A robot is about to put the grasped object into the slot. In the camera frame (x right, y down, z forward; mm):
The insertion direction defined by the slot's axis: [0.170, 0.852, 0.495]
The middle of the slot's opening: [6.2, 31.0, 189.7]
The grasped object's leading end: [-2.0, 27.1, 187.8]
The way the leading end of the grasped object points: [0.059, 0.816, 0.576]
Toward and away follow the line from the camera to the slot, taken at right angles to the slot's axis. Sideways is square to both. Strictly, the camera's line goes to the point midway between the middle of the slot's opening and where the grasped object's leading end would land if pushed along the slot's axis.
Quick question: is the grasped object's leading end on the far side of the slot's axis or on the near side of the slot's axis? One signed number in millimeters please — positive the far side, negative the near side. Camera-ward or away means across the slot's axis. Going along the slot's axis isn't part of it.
1.2
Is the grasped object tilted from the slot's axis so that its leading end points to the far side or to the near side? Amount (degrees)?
6 degrees to the far side
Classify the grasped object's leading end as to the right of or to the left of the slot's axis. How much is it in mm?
7.3 mm left
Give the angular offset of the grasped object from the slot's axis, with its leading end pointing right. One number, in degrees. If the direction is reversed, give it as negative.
-6
